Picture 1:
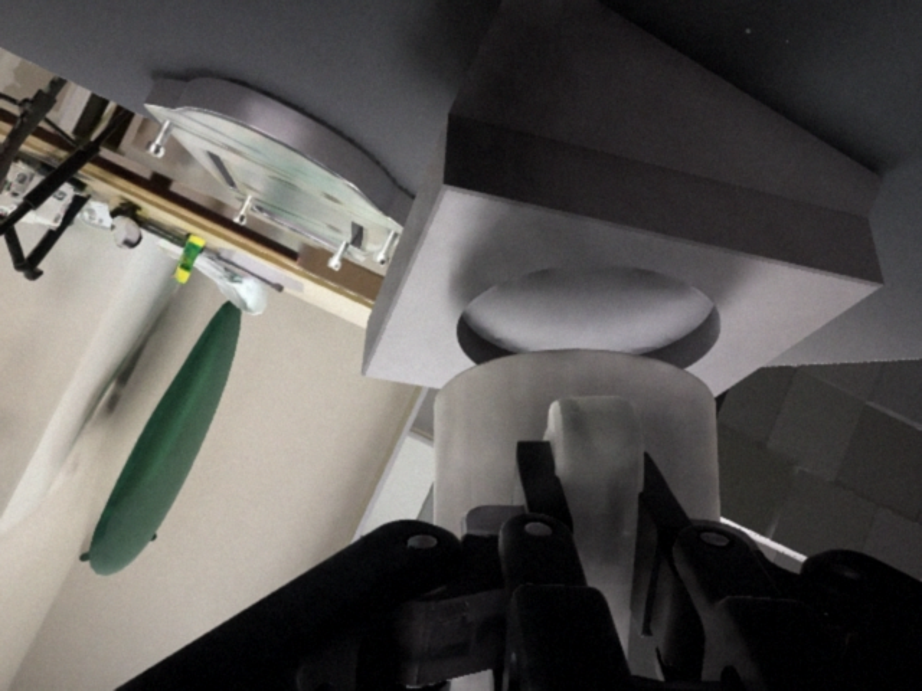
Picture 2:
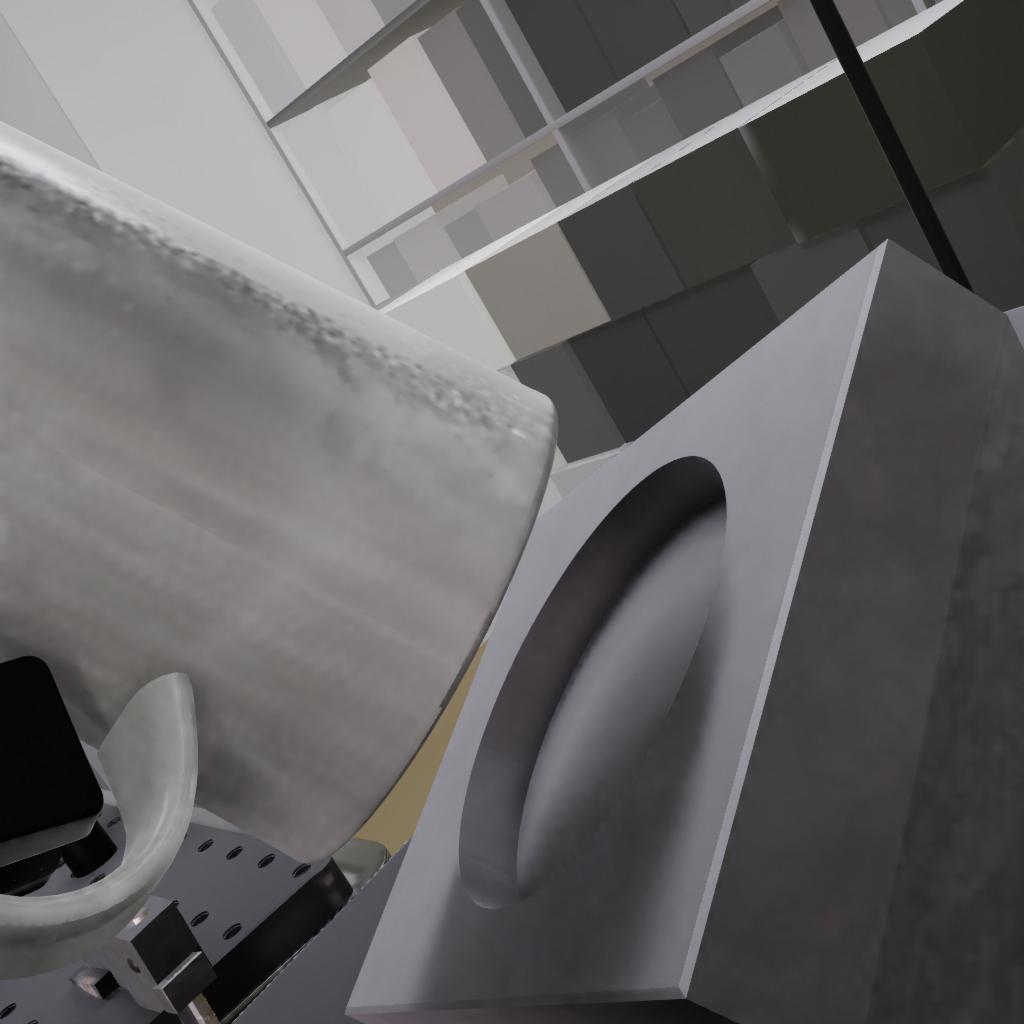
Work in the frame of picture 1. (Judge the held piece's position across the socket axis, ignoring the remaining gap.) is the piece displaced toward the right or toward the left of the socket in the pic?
toward the left
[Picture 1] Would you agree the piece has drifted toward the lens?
Yes
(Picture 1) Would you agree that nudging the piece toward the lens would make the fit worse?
Yes
